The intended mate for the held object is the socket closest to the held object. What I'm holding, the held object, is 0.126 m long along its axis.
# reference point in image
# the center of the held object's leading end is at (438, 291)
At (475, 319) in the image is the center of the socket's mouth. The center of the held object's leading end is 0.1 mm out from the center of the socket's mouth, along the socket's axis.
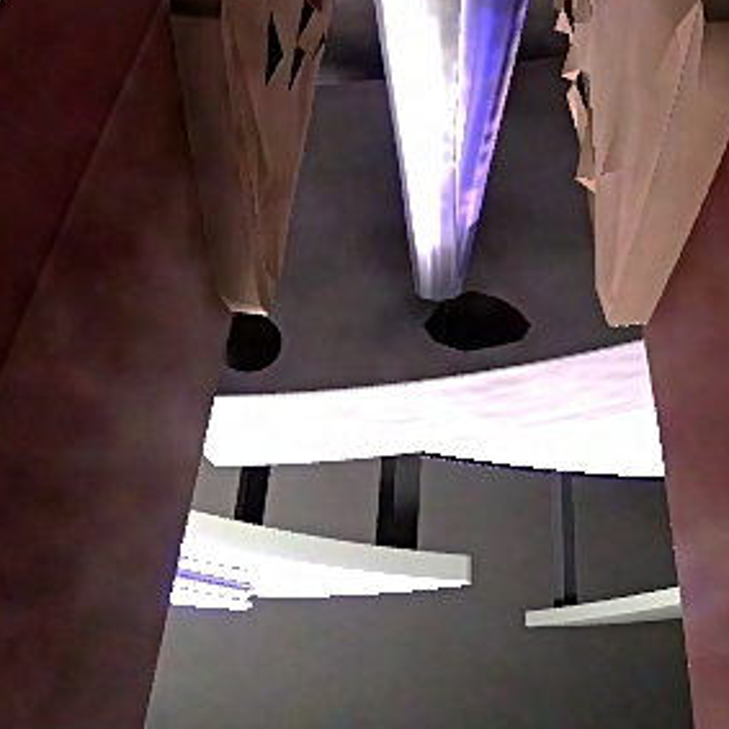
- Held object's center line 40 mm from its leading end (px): (445, 92)
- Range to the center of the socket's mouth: 11.8 cm
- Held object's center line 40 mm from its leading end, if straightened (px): (445, 116)
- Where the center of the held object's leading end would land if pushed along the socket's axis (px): (438, 291)
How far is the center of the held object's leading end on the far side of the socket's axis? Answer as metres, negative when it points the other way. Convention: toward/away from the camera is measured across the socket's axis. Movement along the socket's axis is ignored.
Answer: 0.0039
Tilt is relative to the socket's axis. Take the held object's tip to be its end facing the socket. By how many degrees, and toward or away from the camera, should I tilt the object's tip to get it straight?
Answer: 4 degrees, away from the camera.
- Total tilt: 4°
